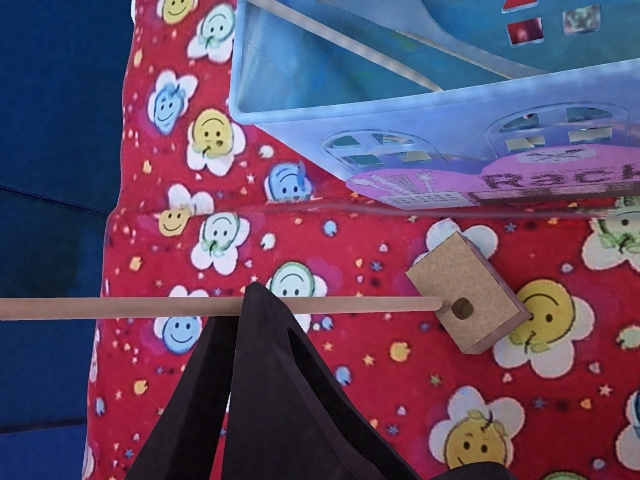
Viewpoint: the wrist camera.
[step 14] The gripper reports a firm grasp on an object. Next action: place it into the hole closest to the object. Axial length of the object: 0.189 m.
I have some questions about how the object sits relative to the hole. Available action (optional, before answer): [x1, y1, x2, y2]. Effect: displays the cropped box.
[390, 240, 510, 360]
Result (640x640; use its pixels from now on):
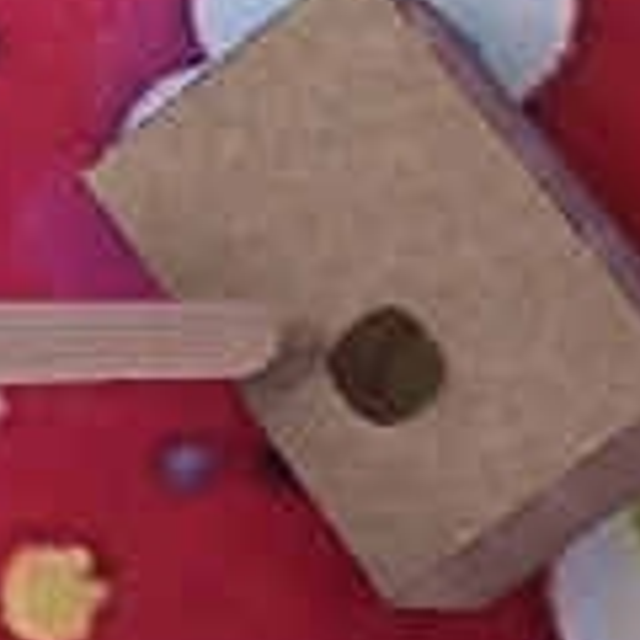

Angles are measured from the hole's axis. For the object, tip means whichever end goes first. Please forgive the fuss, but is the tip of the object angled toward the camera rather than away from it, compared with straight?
Yes

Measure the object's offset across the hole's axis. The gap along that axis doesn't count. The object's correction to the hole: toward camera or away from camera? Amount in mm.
Toward camera, 7 mm.

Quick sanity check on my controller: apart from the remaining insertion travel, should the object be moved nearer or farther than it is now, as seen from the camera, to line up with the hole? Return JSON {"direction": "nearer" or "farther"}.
{"direction": "nearer"}

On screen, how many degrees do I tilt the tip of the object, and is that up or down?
8°, down
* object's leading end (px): (251, 338)
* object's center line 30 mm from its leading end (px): (22, 342)
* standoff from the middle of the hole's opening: 11 mm
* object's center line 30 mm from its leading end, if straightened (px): (107, 297)
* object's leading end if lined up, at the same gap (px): (343, 353)
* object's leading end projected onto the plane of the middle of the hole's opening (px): (297, 352)
